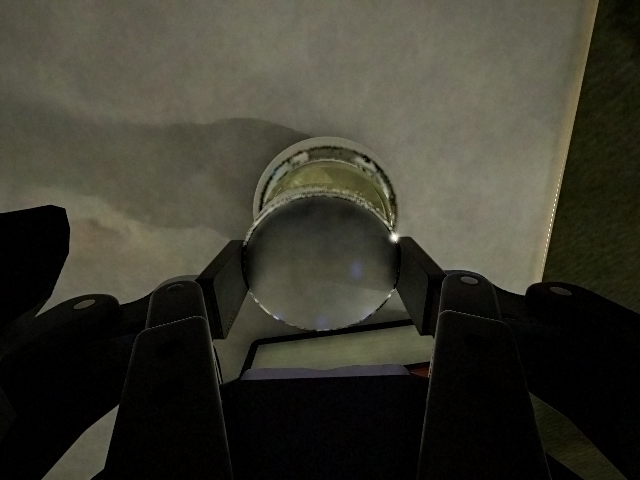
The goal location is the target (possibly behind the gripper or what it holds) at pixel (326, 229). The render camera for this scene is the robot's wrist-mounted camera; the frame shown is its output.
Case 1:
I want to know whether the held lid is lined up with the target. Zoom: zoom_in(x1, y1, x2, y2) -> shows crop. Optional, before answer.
zoom_in(190, 130, 460, 400)
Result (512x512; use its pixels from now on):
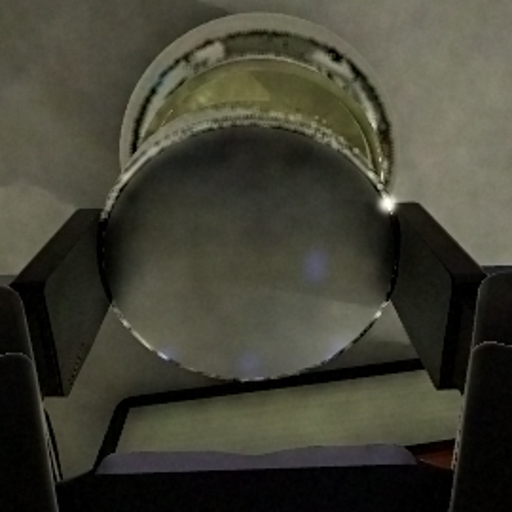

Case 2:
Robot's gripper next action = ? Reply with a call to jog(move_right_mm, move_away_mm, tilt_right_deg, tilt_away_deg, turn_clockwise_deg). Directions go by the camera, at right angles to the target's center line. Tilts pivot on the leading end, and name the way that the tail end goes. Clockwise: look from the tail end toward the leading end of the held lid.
jog(2.4, -8.2, -1, -5, 0)
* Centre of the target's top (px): (259, 189)
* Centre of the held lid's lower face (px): (248, 237)
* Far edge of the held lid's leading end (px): (247, 346)
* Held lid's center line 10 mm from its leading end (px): (248, 259)
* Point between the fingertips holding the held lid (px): (248, 239)
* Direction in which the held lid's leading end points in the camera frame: [0.00, -0.42, 0.91]
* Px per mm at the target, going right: 4.1
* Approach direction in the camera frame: [0.02, -0.34, 0.94]
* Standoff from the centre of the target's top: 0.0107 m
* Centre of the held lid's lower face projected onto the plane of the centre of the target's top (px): (249, 220)
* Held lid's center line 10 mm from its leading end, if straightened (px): (247, 255)
